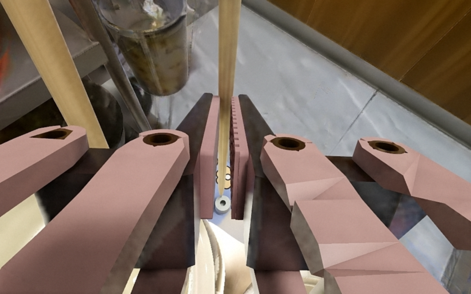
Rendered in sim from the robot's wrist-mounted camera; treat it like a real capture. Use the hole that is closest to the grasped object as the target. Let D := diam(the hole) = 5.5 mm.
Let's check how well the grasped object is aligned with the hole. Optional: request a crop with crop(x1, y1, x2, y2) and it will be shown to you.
crop(180, 140, 280, 240)
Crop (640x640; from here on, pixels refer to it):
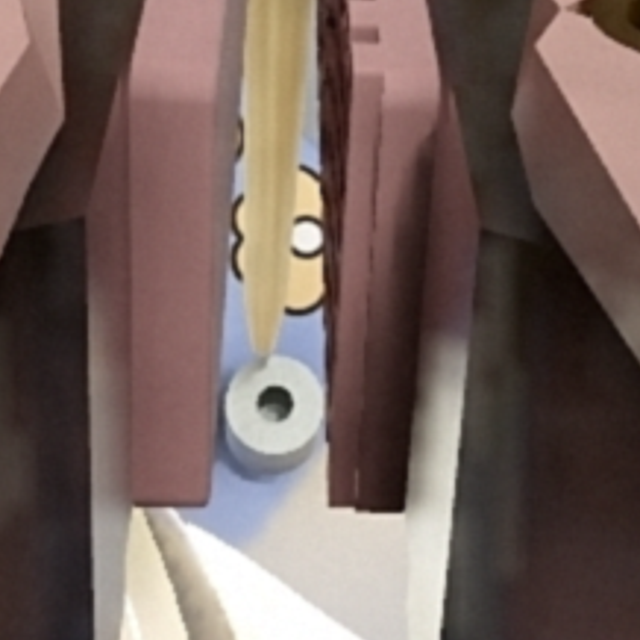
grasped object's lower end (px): (263, 345)
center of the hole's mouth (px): (274, 403)
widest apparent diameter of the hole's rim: 38 px
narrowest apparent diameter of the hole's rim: 37 px
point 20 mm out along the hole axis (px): (277, 370)
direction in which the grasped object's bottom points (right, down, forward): [-0.07, 0.47, 0.88]

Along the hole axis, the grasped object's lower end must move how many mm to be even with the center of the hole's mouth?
Hard to tell when looking along the axis: about 0 to 17 mm. A look from the side would help.
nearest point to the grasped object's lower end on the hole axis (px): (275, 393)
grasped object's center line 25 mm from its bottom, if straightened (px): (265, 296)
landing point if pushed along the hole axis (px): (262, 356)

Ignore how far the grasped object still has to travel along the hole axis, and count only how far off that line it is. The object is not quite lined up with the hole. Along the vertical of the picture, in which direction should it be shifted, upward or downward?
Downward

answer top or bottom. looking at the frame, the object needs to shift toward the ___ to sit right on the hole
bottom

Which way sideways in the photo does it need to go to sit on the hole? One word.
right

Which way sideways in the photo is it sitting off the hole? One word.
left

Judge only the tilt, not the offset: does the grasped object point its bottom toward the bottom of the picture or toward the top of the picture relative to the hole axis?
down

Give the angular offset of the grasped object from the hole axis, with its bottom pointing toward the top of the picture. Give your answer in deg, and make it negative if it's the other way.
-2
